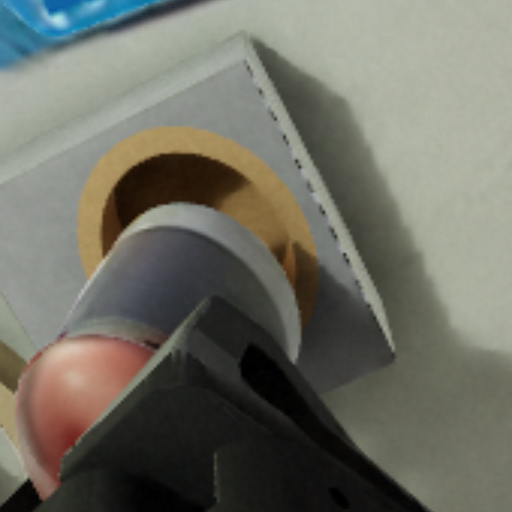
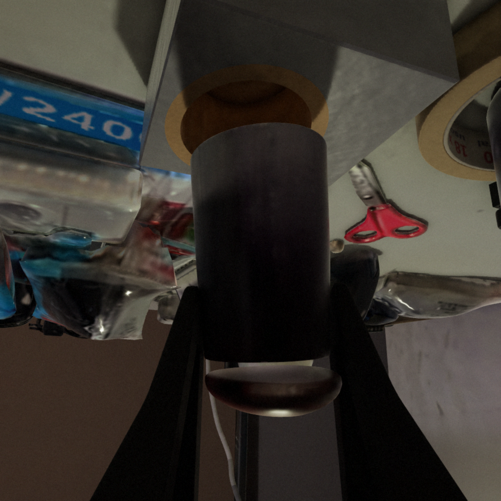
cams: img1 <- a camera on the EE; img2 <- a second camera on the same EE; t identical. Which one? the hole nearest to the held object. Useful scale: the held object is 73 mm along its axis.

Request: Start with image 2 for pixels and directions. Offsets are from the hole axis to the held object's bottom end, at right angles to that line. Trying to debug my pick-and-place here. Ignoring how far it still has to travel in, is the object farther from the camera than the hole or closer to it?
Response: Closer
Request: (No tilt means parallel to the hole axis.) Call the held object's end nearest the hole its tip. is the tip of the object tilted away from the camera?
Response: no
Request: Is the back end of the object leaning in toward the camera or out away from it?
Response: away
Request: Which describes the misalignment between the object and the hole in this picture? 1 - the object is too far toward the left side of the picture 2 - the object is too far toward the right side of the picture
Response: 2
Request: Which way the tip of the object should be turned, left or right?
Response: It should be turned to the right.
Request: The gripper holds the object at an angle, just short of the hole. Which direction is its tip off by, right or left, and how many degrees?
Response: Left, 3.4 degrees
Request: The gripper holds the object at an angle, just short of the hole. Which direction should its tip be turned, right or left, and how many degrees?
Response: Right, 3.4 degrees
